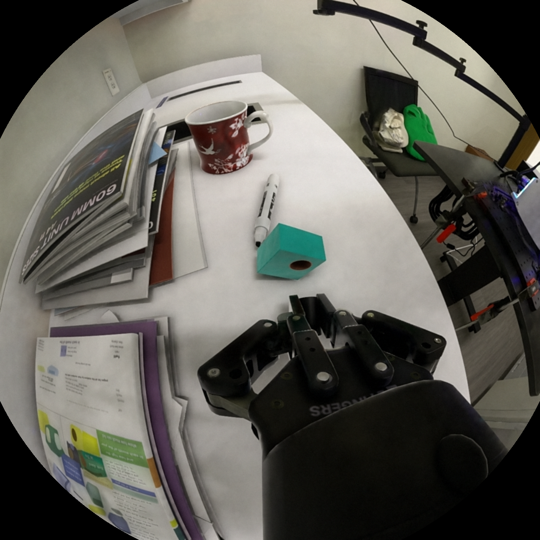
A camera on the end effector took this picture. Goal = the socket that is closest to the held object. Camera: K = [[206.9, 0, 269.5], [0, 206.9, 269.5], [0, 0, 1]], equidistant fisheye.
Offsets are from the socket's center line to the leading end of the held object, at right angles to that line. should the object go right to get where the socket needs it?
no

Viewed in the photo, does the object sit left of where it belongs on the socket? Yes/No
No

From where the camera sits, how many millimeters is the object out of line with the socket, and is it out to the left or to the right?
3.5 mm, to the right

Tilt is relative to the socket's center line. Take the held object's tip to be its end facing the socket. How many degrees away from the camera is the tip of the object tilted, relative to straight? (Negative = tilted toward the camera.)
-11°

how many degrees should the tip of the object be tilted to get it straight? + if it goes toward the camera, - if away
-11°

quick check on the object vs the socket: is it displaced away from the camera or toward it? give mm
away from the camera, 4.5 mm
